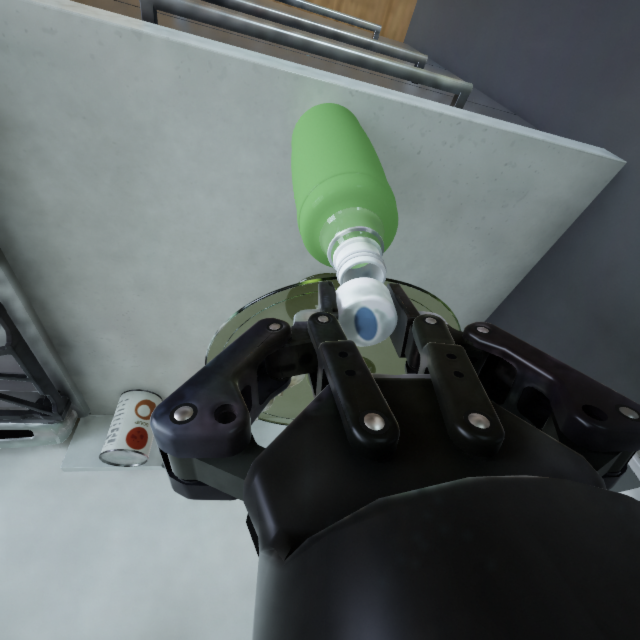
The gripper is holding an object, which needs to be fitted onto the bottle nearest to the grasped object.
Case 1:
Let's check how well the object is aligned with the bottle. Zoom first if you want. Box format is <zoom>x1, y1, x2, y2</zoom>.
<zoom>310, 220, 420, 330</zoom>
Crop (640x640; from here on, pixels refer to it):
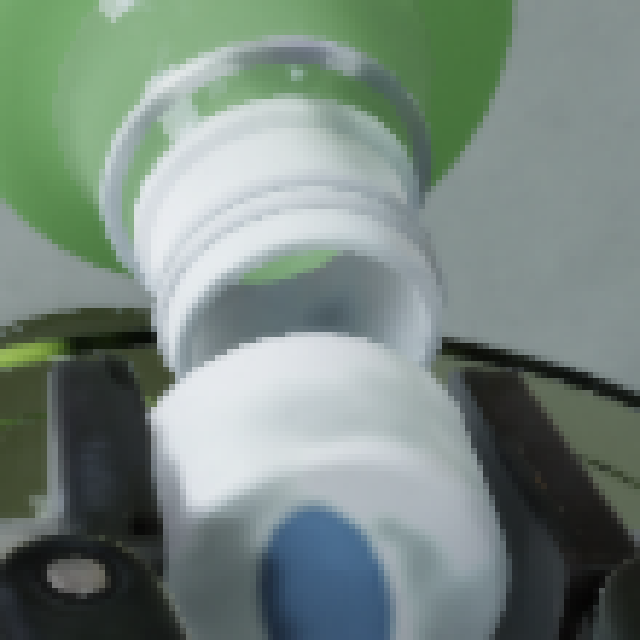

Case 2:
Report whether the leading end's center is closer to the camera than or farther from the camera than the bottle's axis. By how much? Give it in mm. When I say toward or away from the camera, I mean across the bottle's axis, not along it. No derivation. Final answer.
closer, 2.9 mm

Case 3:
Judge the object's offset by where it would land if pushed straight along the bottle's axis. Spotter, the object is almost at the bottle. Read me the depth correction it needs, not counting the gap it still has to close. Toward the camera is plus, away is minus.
-2.9 mm

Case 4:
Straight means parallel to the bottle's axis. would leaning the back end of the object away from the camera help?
yes

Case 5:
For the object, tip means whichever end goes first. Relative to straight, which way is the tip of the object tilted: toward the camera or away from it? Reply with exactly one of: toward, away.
away

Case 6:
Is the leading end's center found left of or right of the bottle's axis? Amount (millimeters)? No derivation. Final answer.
left, 4.2 mm
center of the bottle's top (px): (308, 346)
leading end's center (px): (296, 483)
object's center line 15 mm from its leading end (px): (322, 592)
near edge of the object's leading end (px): (256, 340)
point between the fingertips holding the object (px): (275, 465)
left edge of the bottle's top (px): (175, 383)
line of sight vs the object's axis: 37 degrees
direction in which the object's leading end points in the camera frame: [-0.04, -0.62, 0.78]
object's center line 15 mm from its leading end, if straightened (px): (329, 614)
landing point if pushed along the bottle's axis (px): (259, 336)
